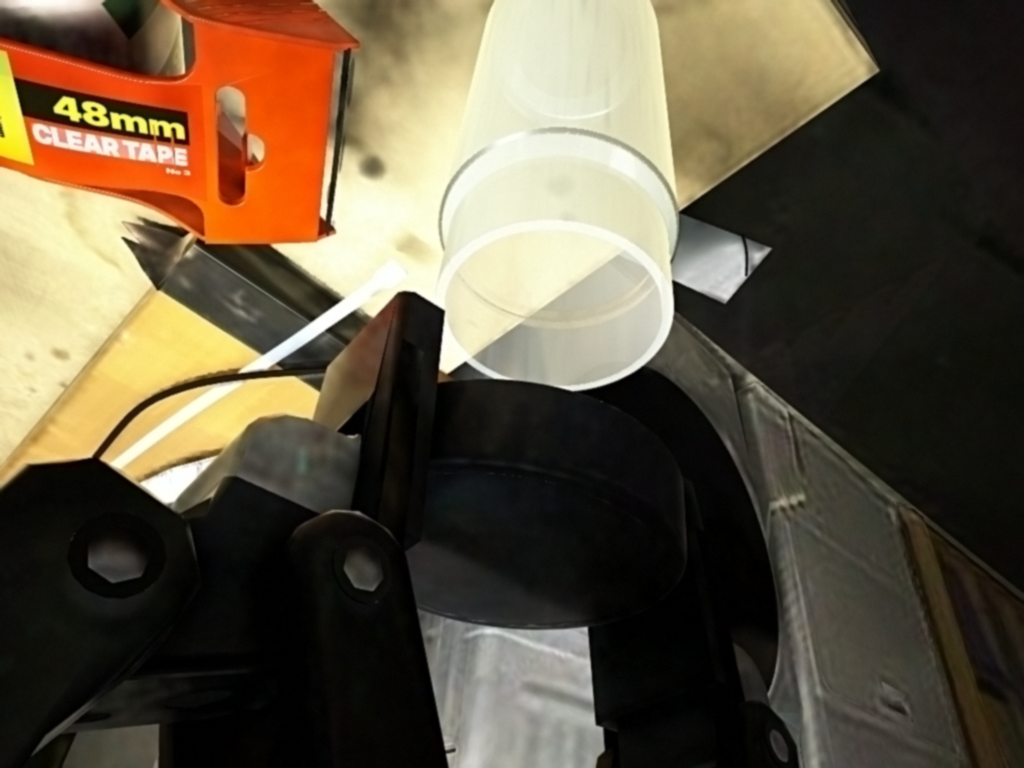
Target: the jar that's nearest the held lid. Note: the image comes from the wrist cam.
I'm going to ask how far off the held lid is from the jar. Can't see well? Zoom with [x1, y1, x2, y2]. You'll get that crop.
[240, 50, 840, 650]
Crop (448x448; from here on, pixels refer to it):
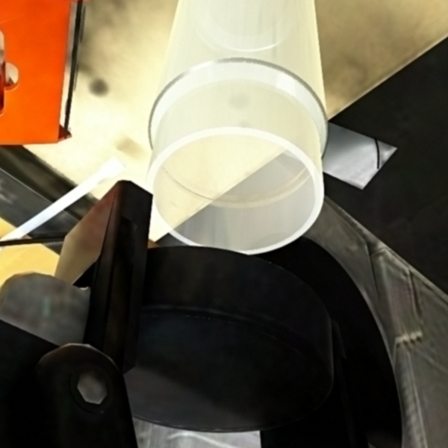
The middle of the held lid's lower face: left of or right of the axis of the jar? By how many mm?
4.5 mm left
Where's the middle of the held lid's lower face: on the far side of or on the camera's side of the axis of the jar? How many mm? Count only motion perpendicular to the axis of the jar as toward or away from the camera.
6.0 mm to the far side
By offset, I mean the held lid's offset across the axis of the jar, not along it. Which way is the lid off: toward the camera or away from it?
Away from the camera, 6.0 mm.
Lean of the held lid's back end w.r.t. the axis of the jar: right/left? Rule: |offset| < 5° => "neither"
neither
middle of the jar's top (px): (233, 199)
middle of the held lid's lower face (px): (201, 326)
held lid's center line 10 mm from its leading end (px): (196, 371)
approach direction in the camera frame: [0.08, -0.77, 0.64]
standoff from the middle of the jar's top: 30.9 mm
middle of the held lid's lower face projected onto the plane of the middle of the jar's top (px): (212, 215)
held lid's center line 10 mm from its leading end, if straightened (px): (196, 372)
